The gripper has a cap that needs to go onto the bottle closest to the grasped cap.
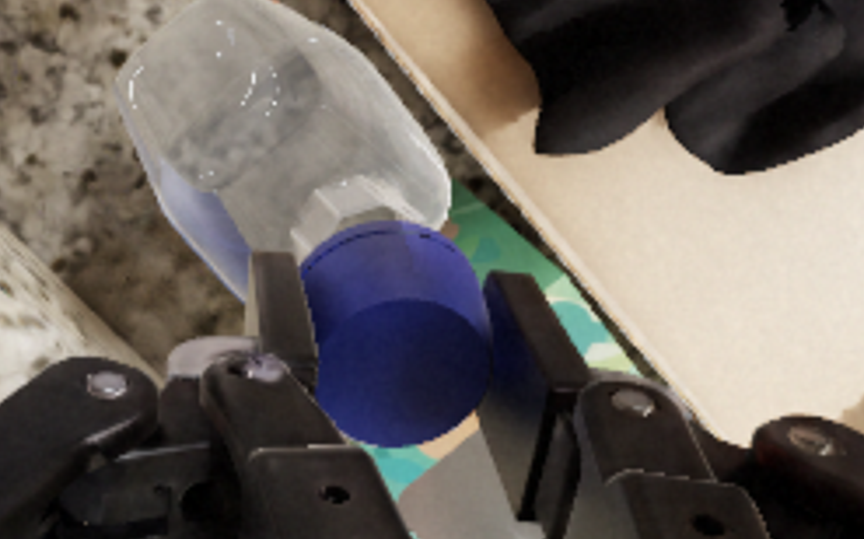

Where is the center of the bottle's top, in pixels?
[373, 260]
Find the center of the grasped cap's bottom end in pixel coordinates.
[380, 307]
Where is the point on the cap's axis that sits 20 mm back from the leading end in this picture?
[400, 370]
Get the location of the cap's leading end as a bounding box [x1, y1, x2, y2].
[282, 217, 478, 390]
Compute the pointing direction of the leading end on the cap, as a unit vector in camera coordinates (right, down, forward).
[0.02, -0.41, 0.91]
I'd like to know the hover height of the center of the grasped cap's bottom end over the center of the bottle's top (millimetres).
39 mm
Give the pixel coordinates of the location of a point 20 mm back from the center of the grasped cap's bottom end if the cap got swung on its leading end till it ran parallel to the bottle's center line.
[425, 358]
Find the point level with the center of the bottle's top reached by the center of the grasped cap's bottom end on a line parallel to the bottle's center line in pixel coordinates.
[315, 232]
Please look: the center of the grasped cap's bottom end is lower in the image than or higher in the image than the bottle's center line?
Higher
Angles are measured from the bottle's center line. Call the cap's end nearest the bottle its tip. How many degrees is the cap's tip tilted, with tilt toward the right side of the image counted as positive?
10°
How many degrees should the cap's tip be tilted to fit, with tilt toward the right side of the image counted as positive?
-10°
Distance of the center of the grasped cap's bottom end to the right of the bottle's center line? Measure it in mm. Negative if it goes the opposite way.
-12
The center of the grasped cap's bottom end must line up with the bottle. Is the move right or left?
Right
